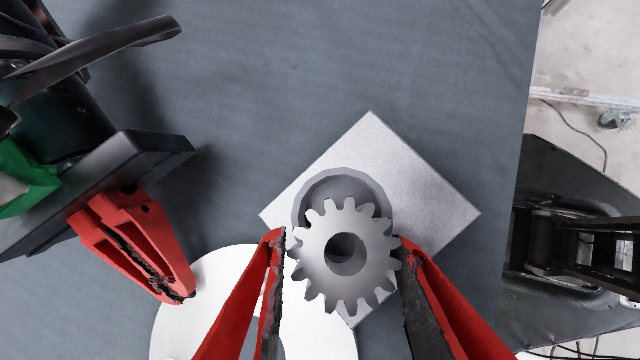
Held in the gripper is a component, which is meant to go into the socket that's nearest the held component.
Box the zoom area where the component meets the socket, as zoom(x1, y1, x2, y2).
zoom(220, 100, 460, 340)
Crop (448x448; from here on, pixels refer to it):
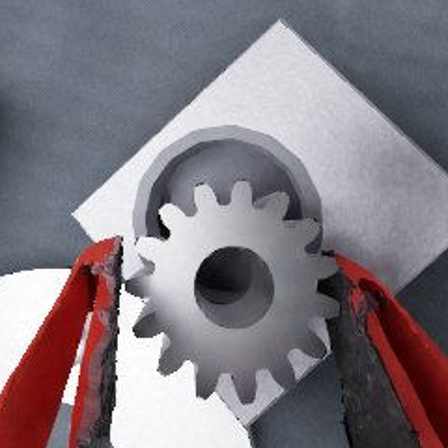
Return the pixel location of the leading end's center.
[222, 273]
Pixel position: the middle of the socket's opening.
[224, 218]
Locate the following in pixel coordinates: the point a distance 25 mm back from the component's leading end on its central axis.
[233, 286]
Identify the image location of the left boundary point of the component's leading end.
[137, 272]
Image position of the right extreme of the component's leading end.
[306, 274]
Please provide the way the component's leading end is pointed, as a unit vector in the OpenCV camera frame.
[-0.01, 0.18, 0.98]
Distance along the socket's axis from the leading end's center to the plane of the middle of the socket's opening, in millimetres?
Unclear when looking along the axis: roughly 3 to 16 mm. A side view would help.
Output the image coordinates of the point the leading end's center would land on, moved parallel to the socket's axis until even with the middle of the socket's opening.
[224, 269]
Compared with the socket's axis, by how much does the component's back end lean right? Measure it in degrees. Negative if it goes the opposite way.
10
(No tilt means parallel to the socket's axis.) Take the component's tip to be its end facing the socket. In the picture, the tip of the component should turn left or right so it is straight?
right
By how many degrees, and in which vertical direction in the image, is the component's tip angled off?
3° down
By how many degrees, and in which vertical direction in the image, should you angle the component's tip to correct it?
3° up
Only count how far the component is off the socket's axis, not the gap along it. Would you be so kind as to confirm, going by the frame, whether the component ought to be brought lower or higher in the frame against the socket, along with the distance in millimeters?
Higher, 13 mm
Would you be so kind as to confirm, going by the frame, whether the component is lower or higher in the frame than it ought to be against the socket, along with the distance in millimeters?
Lower, 13 mm
